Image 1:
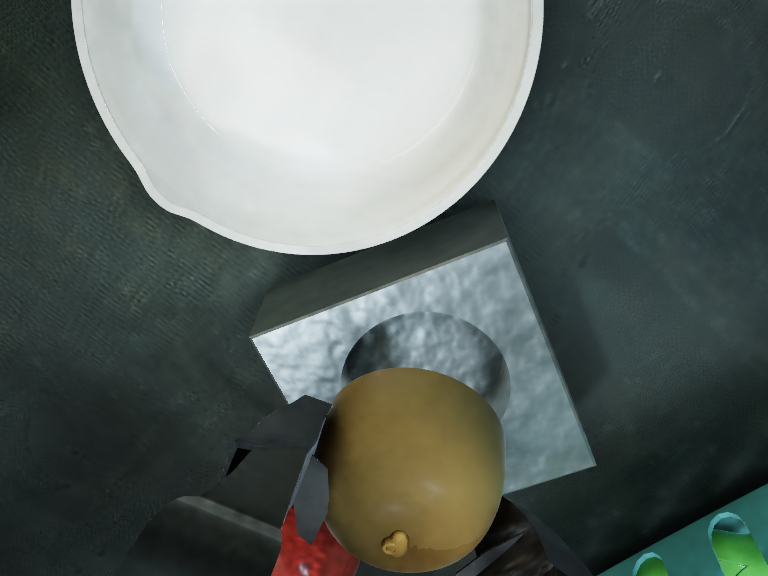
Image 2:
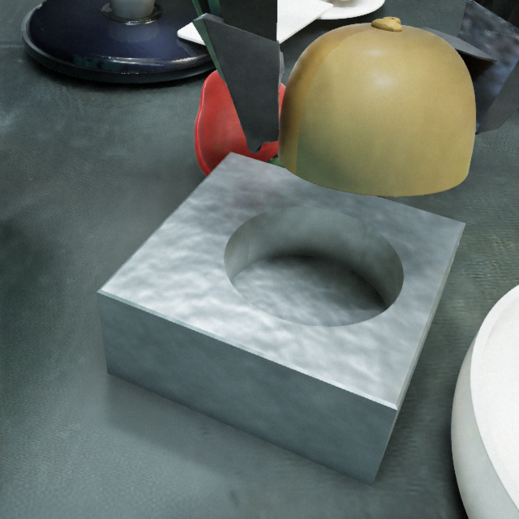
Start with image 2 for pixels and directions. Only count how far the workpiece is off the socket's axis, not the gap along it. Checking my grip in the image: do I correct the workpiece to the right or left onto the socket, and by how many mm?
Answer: Left, 10 mm
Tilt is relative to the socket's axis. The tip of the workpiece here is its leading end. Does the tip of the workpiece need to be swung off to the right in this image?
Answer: No.
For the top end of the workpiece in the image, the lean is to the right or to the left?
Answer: left
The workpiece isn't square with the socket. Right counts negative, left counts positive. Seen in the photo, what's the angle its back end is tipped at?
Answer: 4°
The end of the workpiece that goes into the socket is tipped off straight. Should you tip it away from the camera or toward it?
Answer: away
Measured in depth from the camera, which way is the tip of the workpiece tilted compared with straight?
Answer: Toward the camera
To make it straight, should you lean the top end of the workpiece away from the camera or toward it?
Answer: toward
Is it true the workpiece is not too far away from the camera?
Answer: Yes
